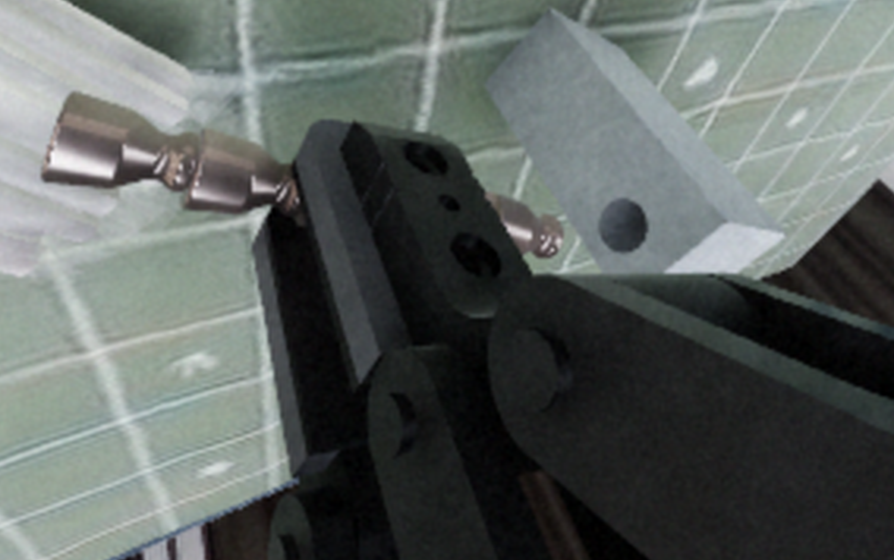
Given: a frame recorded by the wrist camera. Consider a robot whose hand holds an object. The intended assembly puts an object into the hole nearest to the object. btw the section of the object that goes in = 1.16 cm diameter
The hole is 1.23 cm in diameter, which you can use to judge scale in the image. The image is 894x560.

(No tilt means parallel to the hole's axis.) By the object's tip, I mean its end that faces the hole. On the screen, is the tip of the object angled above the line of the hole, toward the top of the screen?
No
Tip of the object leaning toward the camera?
Yes
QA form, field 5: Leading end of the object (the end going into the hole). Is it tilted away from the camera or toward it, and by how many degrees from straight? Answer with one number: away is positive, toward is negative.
-15°
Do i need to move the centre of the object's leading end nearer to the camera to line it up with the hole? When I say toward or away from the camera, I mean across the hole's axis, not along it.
no
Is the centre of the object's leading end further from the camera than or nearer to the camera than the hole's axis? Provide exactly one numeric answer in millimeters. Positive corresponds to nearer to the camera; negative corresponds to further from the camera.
1.2
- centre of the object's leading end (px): (550, 237)
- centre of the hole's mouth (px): (622, 225)
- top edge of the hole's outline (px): (624, 198)
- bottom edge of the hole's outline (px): (620, 253)
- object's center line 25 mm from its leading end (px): (436, 214)
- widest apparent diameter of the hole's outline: 55 px
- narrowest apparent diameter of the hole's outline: 49 px
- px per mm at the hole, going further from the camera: 4.0
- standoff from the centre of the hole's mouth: 28.6 mm
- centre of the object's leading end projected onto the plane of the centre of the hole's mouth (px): (625, 245)
